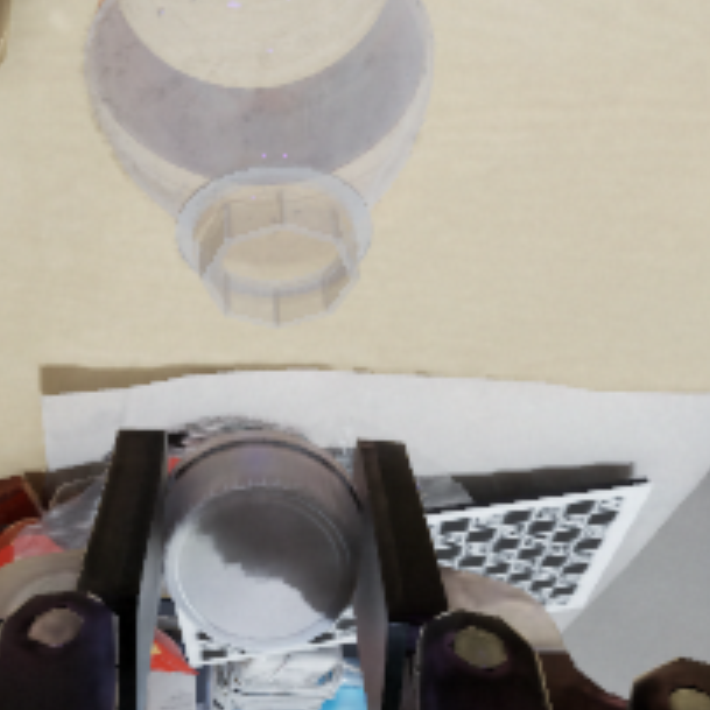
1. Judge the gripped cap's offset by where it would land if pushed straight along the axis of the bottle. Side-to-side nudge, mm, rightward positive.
5.5 mm

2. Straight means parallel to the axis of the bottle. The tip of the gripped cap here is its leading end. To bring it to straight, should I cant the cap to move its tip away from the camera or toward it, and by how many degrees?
Tip toward the camera, 32°

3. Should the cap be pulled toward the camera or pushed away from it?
pulled

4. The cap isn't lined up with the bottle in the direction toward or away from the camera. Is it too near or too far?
Too far

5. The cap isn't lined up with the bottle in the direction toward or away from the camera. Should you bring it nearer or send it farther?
Nearer
